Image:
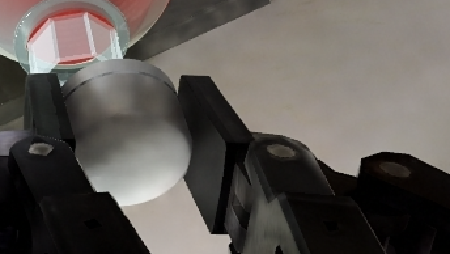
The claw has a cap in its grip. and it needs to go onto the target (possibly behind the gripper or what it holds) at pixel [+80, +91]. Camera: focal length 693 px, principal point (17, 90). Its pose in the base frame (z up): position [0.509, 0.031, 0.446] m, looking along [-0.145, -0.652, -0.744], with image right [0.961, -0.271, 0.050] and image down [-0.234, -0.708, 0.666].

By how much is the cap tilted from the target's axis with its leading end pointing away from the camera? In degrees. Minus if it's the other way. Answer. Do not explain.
3.5
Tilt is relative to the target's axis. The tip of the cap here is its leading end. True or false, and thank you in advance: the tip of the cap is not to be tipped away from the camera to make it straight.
True
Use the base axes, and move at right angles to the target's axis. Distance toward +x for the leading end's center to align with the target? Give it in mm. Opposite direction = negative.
-8
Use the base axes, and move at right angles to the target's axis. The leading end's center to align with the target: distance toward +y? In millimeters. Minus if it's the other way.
2
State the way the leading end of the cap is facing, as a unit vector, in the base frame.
[-0.01, -0.06, -1.00]
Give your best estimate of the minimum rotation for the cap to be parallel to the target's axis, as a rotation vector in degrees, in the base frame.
[3, -1, 0]
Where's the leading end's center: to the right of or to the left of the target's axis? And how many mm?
Right, 8 mm
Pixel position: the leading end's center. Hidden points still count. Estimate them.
(114, 107)
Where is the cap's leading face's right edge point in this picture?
(176, 95)
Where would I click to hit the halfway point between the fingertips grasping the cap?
(114, 110)
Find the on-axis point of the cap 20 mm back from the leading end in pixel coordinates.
(128, 163)
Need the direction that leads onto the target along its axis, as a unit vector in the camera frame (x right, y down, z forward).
[-0.05, -0.67, 0.74]
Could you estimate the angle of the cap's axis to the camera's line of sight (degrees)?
41.0 degrees
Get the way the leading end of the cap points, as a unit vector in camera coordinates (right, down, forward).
[-0.04, -0.62, 0.78]
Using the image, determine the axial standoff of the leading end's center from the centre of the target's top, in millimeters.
7 mm
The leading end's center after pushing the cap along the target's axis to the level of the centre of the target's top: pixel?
(110, 89)
